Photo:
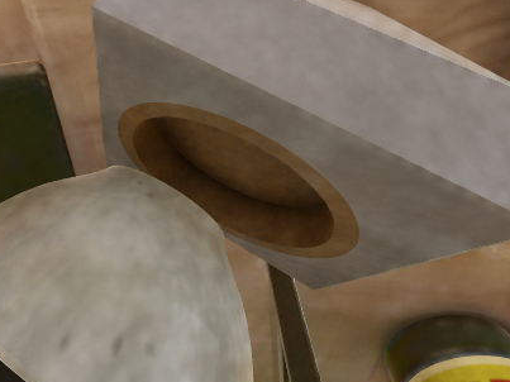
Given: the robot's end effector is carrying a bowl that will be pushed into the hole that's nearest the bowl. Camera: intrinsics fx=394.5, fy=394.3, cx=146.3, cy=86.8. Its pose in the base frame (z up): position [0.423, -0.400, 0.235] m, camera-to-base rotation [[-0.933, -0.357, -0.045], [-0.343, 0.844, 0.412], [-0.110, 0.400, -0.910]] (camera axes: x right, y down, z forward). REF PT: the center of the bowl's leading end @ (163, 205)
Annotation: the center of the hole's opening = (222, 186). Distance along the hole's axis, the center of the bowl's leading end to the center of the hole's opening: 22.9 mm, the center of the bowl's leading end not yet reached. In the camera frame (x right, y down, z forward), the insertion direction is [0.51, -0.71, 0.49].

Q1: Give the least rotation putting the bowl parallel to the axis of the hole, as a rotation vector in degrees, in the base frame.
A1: [2, 0, 0]

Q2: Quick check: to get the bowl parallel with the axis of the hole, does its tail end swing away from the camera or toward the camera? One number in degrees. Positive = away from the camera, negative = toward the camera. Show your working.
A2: If it were straight, the bowl would be seen about 74° from end-on
It's seen about 75° from end-on
Its tail end leans 75 - 74 = 1° away from the camera, so its leading end points toward the camera
Final answer: -1

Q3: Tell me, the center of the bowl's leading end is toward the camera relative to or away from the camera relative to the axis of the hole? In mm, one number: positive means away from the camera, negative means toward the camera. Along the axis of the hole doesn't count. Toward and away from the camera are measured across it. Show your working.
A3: Leading end at (163, 205), hole at (222, 186)
Gap along the axis ≈ 22.9 mm
Pushed straight in, it lands at (190, 156)
Its miss has a component of 10.9 px toward the camera
Scale that way ≈ 0.97 px/mm
Offset = 10.9 / 0.97 = 11.2 mm
Final answer: -11.2

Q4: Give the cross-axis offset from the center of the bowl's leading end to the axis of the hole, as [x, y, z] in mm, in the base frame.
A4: [-17.9, 9.1, -1.2]

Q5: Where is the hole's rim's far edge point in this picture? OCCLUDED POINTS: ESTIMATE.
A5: (203, 214)

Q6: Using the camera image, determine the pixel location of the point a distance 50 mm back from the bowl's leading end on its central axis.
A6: (85, 341)

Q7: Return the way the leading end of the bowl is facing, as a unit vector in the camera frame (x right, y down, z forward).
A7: [0.51, -0.73, 0.46]

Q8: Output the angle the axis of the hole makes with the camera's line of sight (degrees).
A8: 67°

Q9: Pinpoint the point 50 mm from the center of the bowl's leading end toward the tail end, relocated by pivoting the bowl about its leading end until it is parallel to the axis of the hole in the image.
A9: (85, 342)

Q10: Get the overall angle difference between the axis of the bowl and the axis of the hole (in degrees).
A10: 2°
